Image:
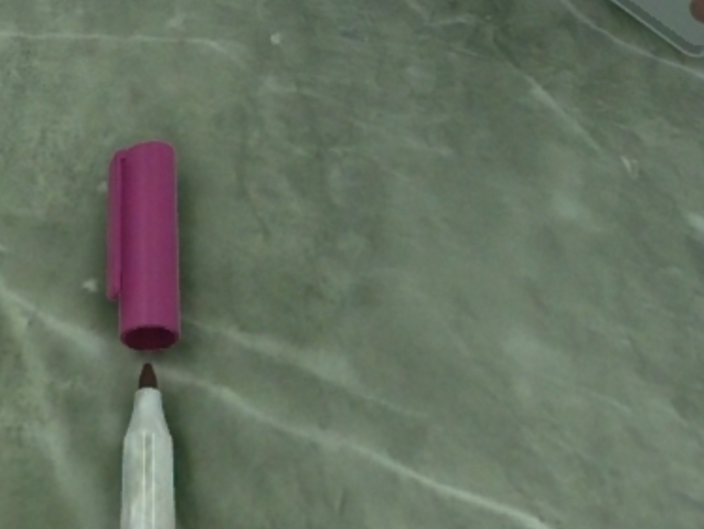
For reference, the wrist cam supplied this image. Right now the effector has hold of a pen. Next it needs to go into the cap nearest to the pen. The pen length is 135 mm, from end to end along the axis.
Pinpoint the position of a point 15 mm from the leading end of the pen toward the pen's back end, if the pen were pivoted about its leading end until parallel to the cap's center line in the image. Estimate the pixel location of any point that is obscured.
(149, 449)
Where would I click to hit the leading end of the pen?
(147, 363)
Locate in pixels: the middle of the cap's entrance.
(149, 338)
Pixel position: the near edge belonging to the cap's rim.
(149, 326)
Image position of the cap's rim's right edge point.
(176, 337)
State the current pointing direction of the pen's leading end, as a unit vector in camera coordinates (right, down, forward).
[-0.03, -0.76, 0.65]
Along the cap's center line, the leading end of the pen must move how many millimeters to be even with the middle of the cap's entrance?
5 mm
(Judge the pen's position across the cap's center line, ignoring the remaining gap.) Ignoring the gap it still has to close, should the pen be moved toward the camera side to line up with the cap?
No
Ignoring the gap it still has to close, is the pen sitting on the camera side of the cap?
Yes
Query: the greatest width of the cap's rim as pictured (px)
52
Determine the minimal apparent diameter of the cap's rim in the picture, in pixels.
23
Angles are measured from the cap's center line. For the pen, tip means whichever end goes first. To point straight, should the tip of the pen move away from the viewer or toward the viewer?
toward
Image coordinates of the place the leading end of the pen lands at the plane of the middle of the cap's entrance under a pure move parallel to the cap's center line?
(147, 334)
